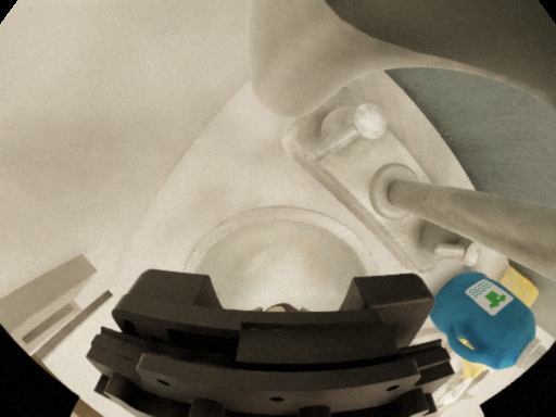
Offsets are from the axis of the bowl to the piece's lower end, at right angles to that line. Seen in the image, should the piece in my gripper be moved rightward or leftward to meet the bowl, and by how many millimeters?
Leftward, 1.7 mm

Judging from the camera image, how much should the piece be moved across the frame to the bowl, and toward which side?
1.7 mm toward the left

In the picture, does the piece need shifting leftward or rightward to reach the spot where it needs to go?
It needs shifting leftward.

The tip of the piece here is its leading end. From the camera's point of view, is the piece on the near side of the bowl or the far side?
The far side.

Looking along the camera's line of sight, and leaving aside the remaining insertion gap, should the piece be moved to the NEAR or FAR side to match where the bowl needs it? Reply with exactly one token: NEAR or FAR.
NEAR

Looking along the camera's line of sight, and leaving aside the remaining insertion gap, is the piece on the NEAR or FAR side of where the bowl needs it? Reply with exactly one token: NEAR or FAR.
FAR

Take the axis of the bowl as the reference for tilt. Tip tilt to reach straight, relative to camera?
9° toward the camera.
